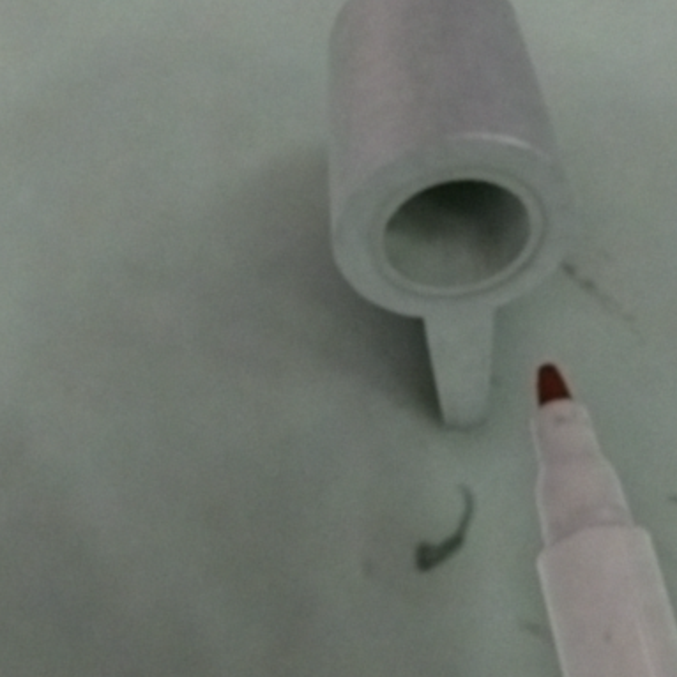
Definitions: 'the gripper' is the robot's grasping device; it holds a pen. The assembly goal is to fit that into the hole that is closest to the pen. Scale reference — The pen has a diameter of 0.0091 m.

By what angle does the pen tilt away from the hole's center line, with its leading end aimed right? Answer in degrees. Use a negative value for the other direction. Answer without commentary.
1

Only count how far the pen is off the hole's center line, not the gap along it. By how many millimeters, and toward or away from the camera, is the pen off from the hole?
4 mm away from the camera.

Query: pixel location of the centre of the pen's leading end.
(546, 367)

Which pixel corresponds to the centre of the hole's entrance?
(457, 236)

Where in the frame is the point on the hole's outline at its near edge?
(443, 181)

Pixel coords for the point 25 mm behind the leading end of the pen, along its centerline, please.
(614, 629)

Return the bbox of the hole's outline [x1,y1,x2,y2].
[383, 179, 531, 287]

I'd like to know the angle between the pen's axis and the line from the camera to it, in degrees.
55°

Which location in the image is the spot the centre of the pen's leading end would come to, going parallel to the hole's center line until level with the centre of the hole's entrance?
(516, 249)

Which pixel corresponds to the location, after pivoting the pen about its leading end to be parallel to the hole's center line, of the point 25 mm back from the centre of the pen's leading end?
(617, 628)
